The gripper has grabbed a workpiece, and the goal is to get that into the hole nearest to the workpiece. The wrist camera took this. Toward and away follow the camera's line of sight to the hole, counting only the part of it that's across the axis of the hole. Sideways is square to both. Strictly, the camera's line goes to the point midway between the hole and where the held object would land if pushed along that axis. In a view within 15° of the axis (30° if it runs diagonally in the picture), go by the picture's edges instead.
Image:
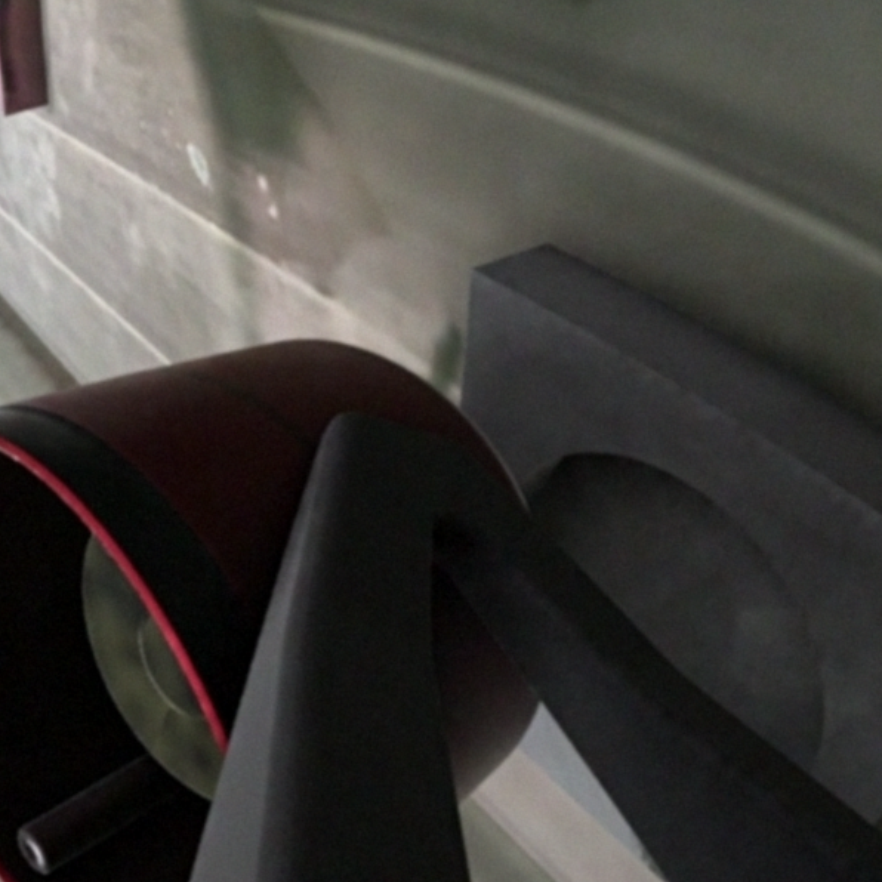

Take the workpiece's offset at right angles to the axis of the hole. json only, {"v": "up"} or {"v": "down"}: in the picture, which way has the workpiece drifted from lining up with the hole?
{"v": "up"}
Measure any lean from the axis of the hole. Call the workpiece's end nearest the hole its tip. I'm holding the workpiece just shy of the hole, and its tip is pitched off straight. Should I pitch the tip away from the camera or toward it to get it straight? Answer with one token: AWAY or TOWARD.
TOWARD
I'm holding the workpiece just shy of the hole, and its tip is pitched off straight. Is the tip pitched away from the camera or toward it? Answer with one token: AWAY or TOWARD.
AWAY
